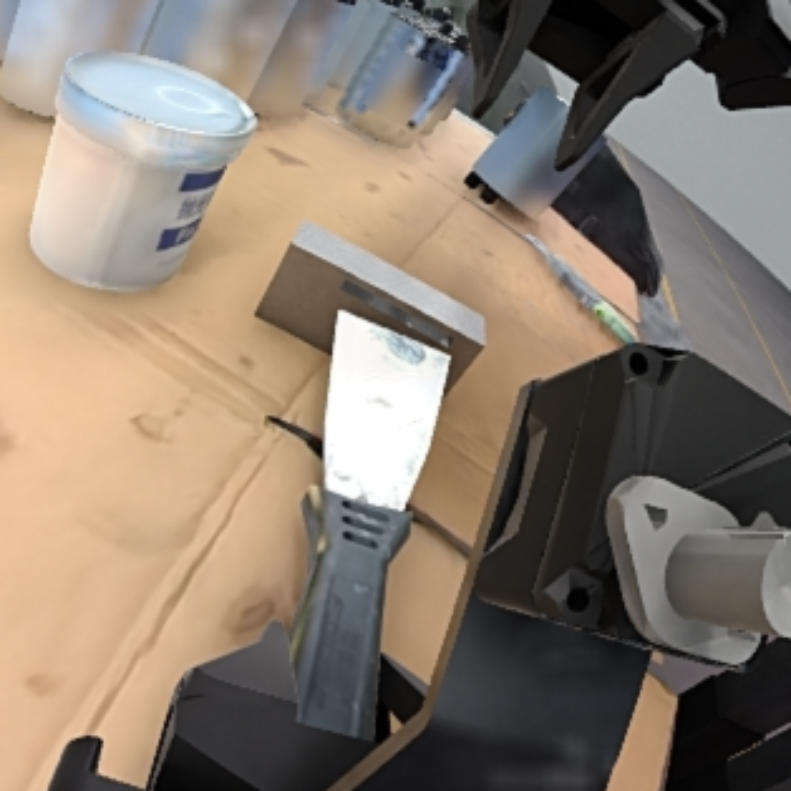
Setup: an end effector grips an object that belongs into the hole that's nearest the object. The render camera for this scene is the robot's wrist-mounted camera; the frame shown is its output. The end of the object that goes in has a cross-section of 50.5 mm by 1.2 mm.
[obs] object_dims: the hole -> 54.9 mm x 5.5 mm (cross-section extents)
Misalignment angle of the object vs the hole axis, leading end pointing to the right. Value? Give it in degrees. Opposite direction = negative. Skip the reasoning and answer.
0.8

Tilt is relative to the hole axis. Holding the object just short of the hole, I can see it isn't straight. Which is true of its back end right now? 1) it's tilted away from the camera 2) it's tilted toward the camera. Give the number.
1

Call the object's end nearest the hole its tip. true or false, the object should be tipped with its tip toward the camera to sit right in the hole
false
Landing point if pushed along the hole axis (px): [398, 312]
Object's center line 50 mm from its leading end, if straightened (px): [382, 404]
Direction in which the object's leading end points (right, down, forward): [0.11, -0.74, 0.67]
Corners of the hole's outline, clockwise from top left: [345, 279], [454, 338], [447, 347], [339, 289]

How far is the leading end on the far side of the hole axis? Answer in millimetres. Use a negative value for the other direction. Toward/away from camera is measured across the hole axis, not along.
-1

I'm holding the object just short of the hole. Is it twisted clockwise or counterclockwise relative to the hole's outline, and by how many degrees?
Counterclockwise, 5.9 degrees.

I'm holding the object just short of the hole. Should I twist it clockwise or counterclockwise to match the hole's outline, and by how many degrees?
Clockwise, 5.9 degrees.
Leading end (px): [395, 333]
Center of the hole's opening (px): [397, 313]
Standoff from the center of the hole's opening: 18 mm
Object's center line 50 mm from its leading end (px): [379, 413]
